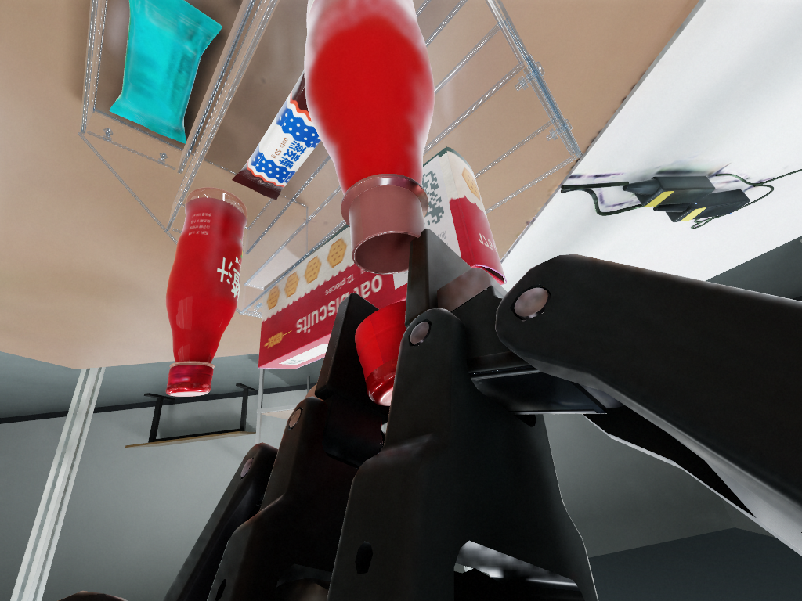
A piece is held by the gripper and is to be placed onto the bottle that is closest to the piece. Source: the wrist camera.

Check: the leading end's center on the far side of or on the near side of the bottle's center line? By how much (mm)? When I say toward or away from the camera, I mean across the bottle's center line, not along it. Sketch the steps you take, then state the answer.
Leading end at (402, 325), bottle at (391, 255)
Gap along the axis ≈ 21.4 mm
Pushed straight on, it lands at (393, 262)
Its miss has a component of 7.0 px to the far side
Scale that way ≈ 1.71 px/mm
Offset = 7.0 / 1.71 = 4.1 mm
=> 4.1 mm to the far side
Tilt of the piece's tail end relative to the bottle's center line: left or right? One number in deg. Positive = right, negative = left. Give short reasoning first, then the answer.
Leading end at (402, 325)
10 mm back along its center line: (412, 357)
If it were straight, that would be at (406, 359)
The difference has a component of 6.1 px right
At about 3.65 px/mm, that's 6.1 / 3.65 = 1.7 mm
Its tail end leans asin(1.7 / 10) = 10° that way, so its leading end points left
=> +10
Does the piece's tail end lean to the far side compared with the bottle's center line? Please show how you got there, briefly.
If it were straight, the piece would be seen about 71° from end-on
It's seen about 64° from end-on
Its tail end leans 71 - 64 = 7° to the near side, so its leading end points to the far side
=> no
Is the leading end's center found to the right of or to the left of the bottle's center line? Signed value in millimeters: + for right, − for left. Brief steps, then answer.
Leading end at (402, 325), bottle at (391, 255)
Gap along the axis ≈ 21.4 mm
Pushed straight on, it lands at (393, 262)
Its miss has a component of 1.8 px right
Scale that way ≈ 3.21 px/mm
Offset = 1.8 / 3.21 = 0.6 mm
=> +0.6
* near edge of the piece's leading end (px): (398, 301)
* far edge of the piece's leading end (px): (405, 344)
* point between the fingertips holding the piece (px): (402, 287)
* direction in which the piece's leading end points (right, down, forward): [-0.28, -0.82, 0.50]
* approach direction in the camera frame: [-0.12, -0.91, 0.40]
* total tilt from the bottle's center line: 12 degrees
